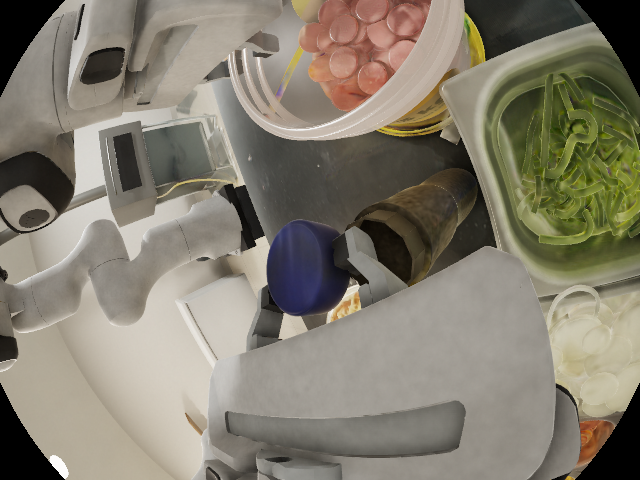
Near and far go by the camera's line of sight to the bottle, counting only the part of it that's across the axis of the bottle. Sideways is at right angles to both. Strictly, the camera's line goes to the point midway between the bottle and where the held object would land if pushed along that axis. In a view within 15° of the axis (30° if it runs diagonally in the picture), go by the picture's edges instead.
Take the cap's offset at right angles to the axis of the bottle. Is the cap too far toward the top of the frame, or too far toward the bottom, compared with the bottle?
Too far toward the top

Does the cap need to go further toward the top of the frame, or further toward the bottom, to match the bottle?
Further toward the bottom

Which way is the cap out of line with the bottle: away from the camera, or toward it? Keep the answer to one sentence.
It is out of line away from the camera.

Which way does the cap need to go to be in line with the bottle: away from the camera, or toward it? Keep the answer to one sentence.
It needs to go toward the camera.

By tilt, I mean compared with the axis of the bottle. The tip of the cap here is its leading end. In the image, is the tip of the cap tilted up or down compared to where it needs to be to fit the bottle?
down
